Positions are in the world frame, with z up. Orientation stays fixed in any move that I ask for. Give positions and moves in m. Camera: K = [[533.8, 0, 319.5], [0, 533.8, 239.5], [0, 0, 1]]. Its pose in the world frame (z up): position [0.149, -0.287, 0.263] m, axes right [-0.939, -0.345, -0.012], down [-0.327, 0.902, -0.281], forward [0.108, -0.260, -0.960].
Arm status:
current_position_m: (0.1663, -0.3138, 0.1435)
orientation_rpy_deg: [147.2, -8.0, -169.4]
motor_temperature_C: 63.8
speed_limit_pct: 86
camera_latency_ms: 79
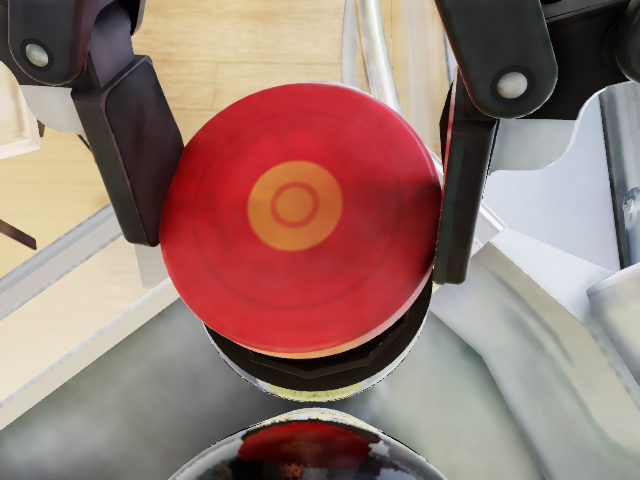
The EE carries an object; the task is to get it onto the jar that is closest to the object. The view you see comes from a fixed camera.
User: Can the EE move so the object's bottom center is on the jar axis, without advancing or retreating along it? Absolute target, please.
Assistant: (0.1621, -0.3080, 0.1435)

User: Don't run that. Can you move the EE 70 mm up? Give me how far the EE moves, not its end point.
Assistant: (0.0000, 0.0000, 0.0700)
